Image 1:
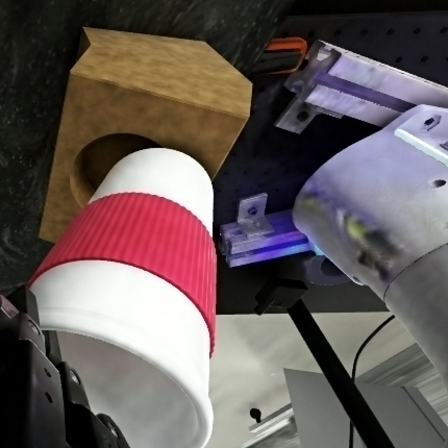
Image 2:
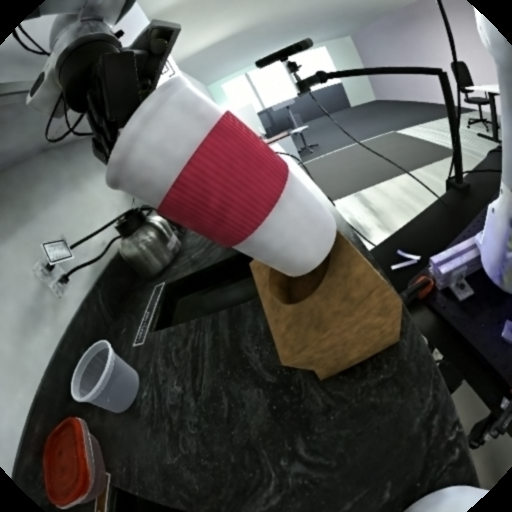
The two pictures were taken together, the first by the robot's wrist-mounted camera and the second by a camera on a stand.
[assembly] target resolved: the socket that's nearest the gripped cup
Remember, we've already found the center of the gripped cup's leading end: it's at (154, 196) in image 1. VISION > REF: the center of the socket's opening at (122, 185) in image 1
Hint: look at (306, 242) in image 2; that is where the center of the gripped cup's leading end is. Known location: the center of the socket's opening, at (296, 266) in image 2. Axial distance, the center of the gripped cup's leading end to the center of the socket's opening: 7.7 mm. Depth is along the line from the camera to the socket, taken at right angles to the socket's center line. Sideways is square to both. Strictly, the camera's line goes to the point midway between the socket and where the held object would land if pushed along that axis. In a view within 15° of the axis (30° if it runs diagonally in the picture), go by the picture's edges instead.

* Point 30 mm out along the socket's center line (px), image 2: (273, 251)
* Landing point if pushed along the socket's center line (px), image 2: (311, 246)
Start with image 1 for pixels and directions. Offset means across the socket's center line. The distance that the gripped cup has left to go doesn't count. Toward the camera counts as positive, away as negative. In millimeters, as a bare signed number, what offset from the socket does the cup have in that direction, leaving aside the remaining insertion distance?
3.7
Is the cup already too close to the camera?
Yes
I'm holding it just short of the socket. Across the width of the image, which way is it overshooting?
To the right.
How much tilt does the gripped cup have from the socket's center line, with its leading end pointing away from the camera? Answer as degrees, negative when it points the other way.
3.2
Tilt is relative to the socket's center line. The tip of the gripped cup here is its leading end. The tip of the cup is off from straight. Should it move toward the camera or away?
toward
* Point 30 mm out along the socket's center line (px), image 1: (111, 210)
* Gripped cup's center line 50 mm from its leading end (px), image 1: (139, 241)
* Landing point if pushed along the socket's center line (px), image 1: (157, 190)
